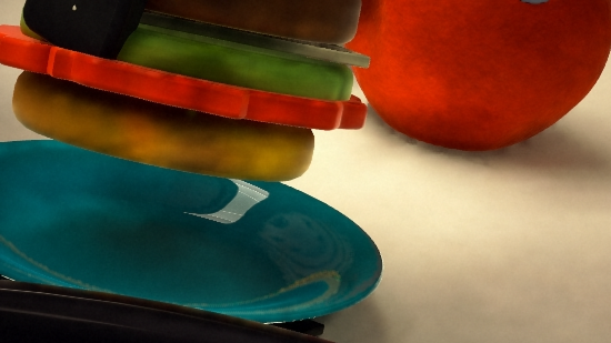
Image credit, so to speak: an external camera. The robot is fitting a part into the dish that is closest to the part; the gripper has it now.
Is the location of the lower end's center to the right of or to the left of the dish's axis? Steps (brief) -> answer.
Lower end at (158, 151), dish at (151, 220)
Gap along the axis ≈ 15.2 mm
Pushed straight in, it lands at (146, 220)
Its miss has a component of 5.0 px to the left
Scale that way ≈ 4.85 px/mm
Offset = 5.0 / 4.85 = 1.0 mm
Answer: Left
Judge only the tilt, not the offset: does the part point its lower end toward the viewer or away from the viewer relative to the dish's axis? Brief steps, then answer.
If it were straight, the part would be seen about 73° from end-on
It's seen about 83° from end-on
Its top leans 83 - 73 = 10° away from the viewer, so its lower end points toward the viewer
Answer: Toward
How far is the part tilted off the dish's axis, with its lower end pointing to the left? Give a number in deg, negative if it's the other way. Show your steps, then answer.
Lower end at (158, 151)
30 mm back along its center line: (187, 7)
If it were straight, that would be at (184, 10)
The difference has a component of 3.0 px to the right
At about 4.98 px/mm, that's 3.0 / 4.98 = 0.6 mm
Its top leans asin(0.6 / 30) = 1° that way, so its lower end points to the left
Answer: 1
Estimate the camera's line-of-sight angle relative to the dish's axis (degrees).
71°
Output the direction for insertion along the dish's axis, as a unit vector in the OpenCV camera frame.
[-0.20, 0.93, 0.30]
